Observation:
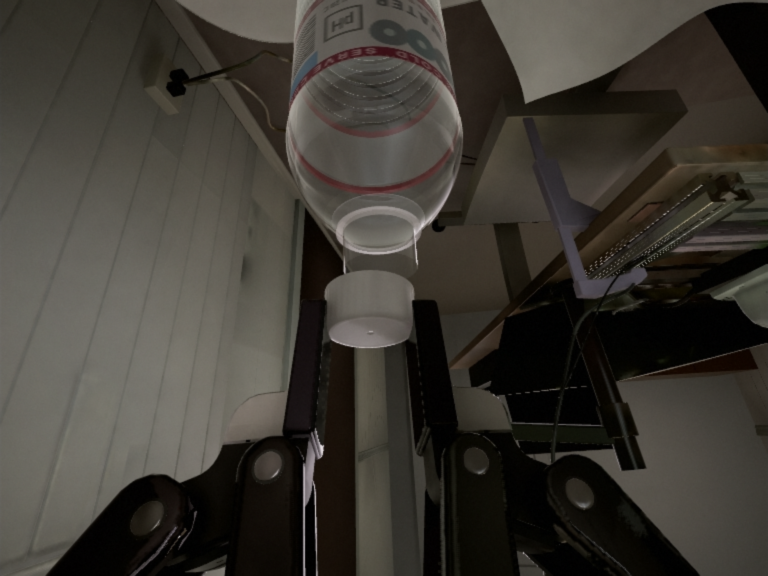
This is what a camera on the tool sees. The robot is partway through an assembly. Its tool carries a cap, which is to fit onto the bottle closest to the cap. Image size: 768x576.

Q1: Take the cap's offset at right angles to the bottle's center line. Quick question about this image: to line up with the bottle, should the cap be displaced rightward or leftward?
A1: It should be displaced rightward.
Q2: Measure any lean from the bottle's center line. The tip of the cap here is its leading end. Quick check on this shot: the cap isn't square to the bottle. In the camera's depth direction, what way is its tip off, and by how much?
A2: Away from the camera, 8°
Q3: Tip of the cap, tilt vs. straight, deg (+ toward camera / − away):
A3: -8°
